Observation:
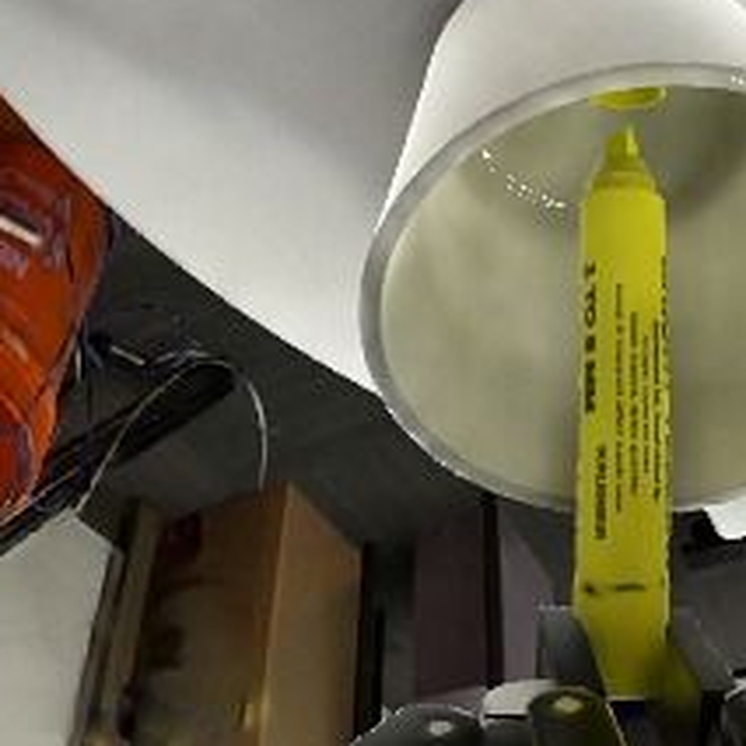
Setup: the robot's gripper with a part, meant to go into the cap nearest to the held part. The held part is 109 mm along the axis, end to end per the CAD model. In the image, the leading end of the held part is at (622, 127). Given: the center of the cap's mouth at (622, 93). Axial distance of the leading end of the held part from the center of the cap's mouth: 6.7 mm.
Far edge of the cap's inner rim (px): (623, 108)
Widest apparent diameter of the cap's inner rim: 75 px
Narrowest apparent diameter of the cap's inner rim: 31 px
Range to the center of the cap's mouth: 18.5 cm
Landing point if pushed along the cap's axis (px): (621, 98)
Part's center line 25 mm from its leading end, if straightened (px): (624, 246)
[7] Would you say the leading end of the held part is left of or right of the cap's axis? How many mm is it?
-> 0.3 mm left
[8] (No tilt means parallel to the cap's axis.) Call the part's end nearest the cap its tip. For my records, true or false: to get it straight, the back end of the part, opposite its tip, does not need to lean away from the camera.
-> False
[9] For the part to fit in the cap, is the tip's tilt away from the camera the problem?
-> Yes
